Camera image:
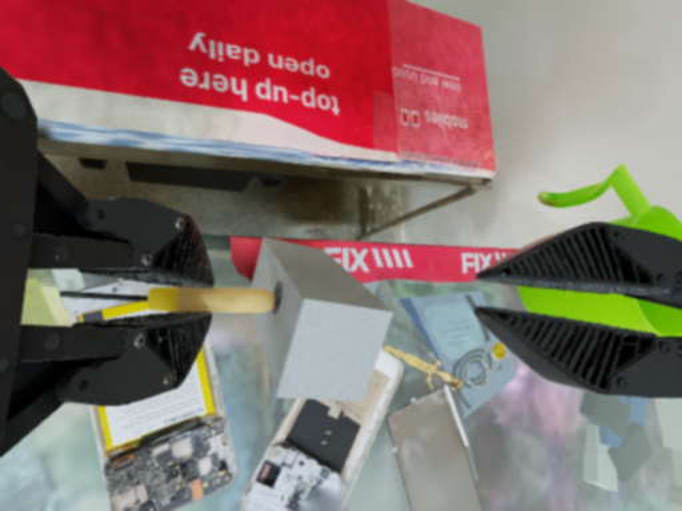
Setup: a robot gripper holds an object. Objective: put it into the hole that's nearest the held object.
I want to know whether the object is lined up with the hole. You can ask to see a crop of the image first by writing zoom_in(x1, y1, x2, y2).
zoom_in(150, 240, 290, 380)
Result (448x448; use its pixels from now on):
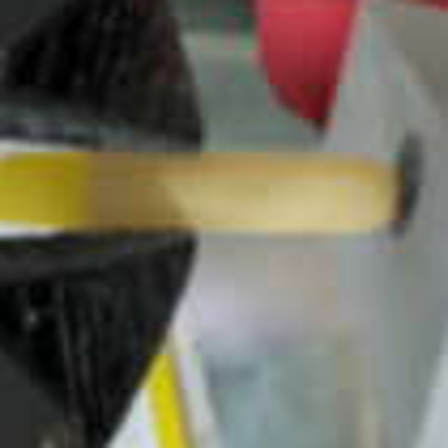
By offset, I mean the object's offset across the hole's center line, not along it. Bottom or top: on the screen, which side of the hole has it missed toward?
bottom
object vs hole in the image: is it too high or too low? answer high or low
low
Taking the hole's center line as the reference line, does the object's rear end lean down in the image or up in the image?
Down
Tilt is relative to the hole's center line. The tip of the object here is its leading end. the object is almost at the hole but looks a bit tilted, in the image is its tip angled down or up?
its tip is angled up.
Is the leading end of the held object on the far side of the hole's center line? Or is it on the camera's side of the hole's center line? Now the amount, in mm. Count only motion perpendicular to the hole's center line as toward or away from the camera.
Hard to tell from this view: probably between 11 mm to the camera's side and 2 mm to the far side. A closer look or another angle would help.
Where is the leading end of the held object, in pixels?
(389, 195)
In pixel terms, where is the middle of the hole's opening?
(405, 184)
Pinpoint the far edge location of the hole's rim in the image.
(393, 182)
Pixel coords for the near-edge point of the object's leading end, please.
(398, 196)
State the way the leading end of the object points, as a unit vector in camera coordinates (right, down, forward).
[0.88, 0.07, 0.47]
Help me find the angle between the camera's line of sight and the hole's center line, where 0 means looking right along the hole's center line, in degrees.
75 degrees
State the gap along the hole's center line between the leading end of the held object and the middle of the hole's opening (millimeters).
3 mm
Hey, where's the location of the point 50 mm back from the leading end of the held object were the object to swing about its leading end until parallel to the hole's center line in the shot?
(82, 151)
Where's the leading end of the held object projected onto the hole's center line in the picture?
(388, 181)
